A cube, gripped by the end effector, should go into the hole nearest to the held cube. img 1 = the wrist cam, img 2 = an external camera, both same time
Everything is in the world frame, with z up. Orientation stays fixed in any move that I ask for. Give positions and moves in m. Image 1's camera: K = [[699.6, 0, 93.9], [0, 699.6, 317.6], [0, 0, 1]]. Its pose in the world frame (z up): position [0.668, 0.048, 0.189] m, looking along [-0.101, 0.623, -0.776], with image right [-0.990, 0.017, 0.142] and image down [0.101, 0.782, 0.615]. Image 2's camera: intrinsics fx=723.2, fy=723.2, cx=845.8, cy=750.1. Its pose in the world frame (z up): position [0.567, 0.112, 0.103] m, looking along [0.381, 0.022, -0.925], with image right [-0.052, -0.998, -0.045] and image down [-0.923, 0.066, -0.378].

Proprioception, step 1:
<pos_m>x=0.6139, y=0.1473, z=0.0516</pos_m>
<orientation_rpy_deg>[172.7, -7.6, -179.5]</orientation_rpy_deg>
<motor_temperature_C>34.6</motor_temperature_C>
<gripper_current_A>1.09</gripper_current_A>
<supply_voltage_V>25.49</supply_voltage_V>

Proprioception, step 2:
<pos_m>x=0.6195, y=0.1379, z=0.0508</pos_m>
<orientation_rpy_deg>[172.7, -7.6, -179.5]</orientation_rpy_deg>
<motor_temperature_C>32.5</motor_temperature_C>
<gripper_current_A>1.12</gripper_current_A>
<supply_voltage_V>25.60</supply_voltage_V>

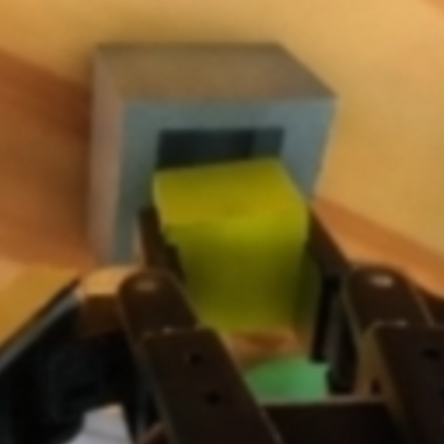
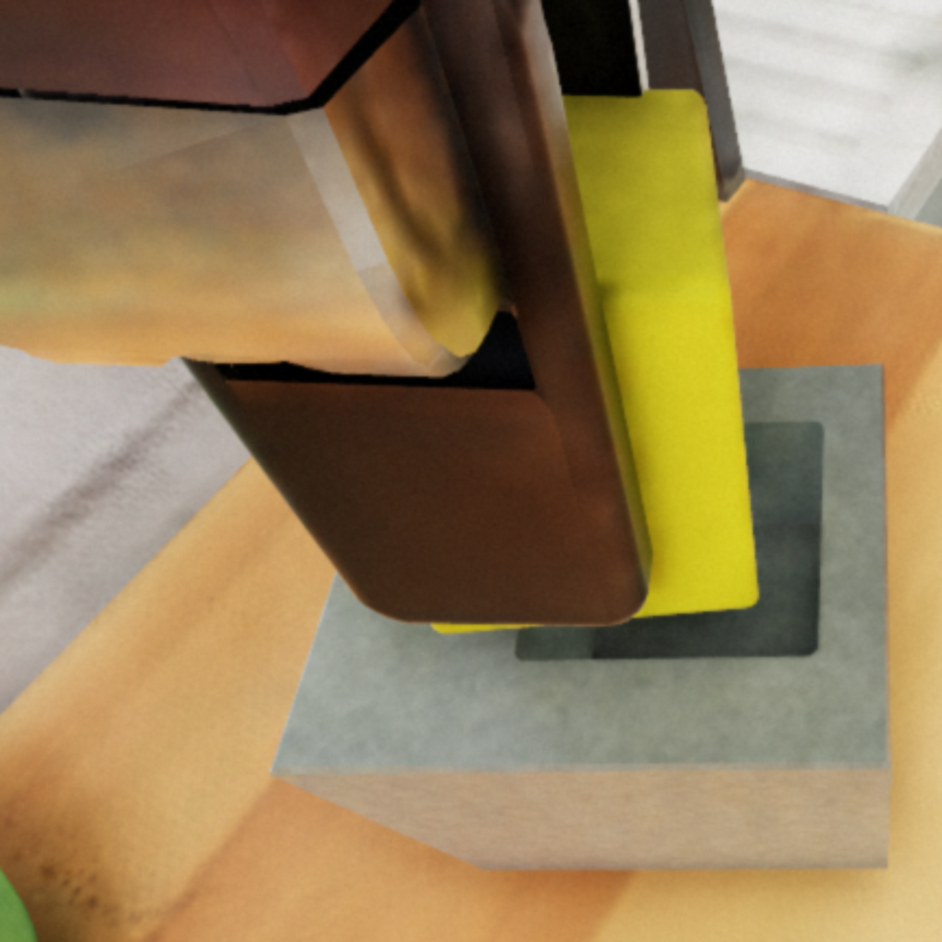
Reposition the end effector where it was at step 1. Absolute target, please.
x=0.6139, y=0.1473, z=0.0516
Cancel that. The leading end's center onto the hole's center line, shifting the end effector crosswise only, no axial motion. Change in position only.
x=0.0002, y=-0.0067, z=0.0000
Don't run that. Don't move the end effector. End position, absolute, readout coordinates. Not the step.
x=0.6195, y=0.1379, z=0.0508
